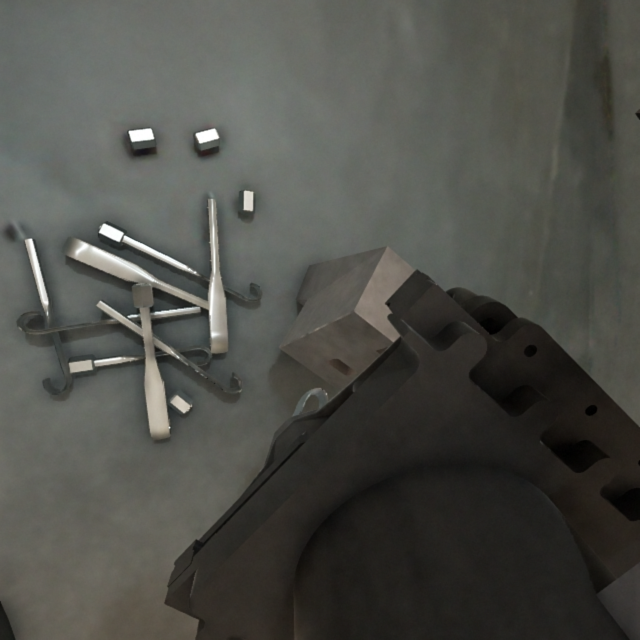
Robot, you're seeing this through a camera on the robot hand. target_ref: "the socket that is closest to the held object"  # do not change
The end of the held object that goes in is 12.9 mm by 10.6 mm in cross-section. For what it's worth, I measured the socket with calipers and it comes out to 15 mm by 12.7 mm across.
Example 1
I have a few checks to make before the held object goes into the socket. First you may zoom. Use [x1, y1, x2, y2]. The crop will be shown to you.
[280, 340, 380, 440]
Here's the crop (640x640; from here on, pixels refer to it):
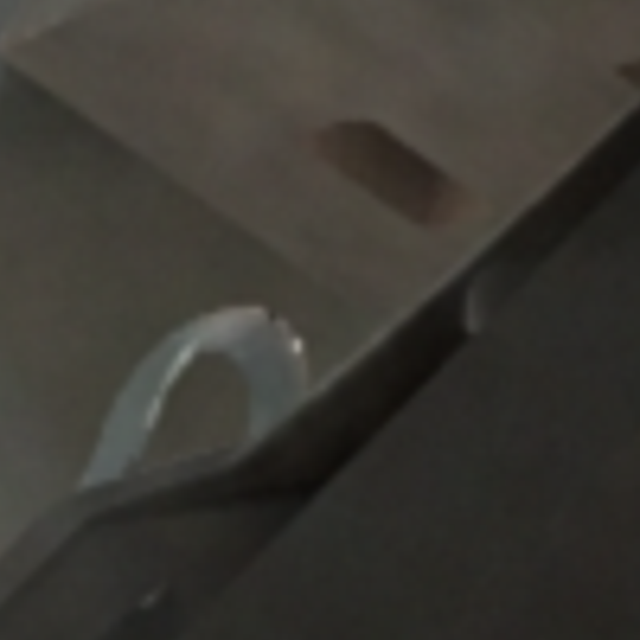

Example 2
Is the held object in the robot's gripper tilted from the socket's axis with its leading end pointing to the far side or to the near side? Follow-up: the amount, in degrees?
2.8° to the far side

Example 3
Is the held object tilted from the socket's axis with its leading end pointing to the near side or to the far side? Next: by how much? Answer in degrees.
2.8° to the far side

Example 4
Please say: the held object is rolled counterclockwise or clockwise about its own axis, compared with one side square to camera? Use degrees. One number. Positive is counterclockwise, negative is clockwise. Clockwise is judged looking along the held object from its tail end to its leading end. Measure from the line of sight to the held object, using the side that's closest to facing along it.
-12.5

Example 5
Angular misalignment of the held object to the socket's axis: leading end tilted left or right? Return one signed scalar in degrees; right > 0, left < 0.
-0.3

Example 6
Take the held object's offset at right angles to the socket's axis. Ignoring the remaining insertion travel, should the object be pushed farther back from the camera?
Yes.

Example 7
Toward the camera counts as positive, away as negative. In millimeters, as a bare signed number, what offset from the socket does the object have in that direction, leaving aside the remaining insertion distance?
5

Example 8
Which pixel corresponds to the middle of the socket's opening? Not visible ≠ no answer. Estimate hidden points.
(395, 174)

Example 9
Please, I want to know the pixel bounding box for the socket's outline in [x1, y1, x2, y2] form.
[292, 113, 501, 231]

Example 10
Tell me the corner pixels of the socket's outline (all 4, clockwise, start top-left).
(292, 137), (364, 113), (501, 213), (423, 231)

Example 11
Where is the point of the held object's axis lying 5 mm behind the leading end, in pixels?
(230, 379)

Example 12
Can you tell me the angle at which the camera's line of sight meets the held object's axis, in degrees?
69.3

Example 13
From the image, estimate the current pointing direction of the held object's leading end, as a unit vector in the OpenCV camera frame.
[0.43, -0.75, 0.50]

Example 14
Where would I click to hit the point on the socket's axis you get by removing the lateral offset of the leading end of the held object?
(298, 368)

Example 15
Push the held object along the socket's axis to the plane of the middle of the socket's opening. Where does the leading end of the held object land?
(356, 129)
